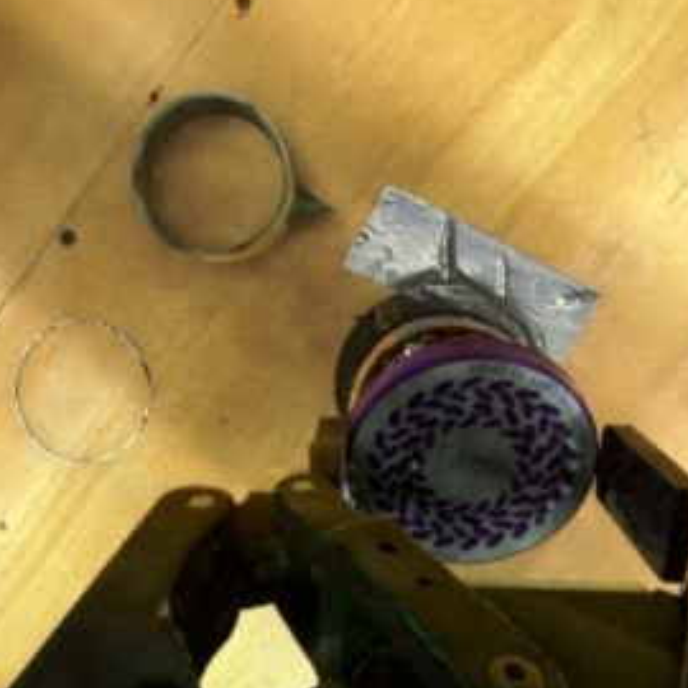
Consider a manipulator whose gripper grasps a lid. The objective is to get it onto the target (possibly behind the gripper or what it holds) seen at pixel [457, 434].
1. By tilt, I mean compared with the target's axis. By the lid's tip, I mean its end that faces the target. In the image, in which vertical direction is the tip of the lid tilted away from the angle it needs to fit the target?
Up
